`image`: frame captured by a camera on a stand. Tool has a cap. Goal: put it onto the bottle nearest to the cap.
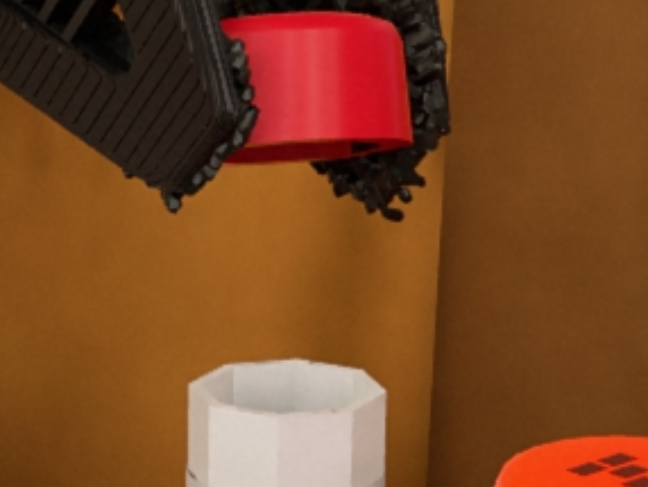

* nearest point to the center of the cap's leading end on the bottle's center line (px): (293, 141)
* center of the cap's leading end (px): (288, 152)
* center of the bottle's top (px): (288, 387)
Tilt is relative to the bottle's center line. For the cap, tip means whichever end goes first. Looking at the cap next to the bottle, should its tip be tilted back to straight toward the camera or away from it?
Its tip should be tilted back away from the camera.
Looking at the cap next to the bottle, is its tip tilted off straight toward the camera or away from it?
Its tip is tilted off toward the camera.
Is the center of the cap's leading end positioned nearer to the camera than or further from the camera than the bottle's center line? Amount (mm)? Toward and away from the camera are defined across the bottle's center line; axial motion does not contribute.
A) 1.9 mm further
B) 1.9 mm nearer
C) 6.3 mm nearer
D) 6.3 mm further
C
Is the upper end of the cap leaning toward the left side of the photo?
Yes
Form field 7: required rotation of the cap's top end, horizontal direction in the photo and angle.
Right, 5.5°
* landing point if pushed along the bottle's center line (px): (283, 403)
